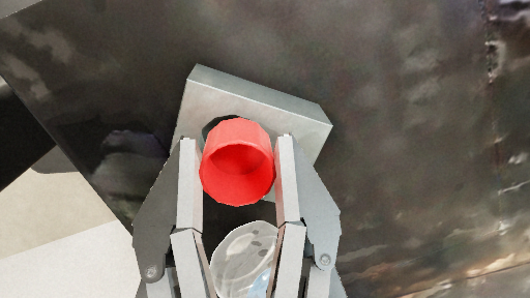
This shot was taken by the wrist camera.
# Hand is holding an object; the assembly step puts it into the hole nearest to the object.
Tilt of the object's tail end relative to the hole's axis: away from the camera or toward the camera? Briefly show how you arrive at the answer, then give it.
If it were straight, the object would be seen about 28° from end-on
It's seen about 26° from end-on
Its tail end leans 28 - 26 = 2° toward the camera, so its leading end points away from the camera
So: toward
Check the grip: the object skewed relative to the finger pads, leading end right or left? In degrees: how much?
0 deg
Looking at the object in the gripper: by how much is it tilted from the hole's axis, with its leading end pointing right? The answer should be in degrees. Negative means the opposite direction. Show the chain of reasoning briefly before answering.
Leading end at (238, 148)
20 mm back along its center line: (238, 165)
If it were straight, that would be at (237, 167)
The difference has a component of 0.4 px right
At about 2.08 px/mm, that's 0.4 / 2.08 = 0.2 mm
Its tail end leans asin(0.2 / 20) = 1° that way, so its leading end points left
So: -1
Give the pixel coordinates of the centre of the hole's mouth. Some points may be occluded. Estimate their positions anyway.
(231, 145)
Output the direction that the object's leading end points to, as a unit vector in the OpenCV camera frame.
[-0.08, -0.43, 0.90]
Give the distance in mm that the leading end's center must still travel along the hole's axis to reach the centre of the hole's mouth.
3.2 mm
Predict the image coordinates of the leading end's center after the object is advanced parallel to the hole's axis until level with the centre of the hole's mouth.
(238, 145)
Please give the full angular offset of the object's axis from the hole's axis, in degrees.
3 deg
